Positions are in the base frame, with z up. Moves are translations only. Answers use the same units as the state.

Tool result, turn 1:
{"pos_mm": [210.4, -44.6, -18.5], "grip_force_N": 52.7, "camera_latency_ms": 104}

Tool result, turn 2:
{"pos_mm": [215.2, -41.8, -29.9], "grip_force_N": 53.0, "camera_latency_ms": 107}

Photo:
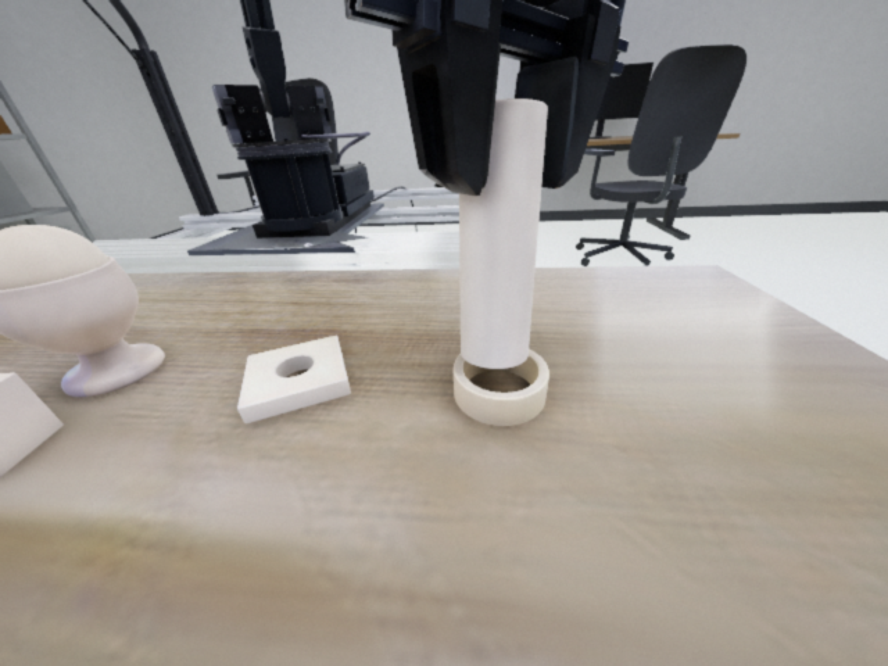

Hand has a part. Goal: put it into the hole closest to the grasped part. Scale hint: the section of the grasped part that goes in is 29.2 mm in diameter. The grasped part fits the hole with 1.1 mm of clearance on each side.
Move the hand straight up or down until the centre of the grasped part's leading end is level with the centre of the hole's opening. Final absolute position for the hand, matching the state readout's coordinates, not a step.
[215.2, -41.8, -34.2]

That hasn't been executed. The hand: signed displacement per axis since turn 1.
[4.8, 2.8, -11.4]

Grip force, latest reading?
53.0 N

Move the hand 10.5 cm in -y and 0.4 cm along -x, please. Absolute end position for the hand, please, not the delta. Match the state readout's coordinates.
[211.2, -146.8, -29.9]
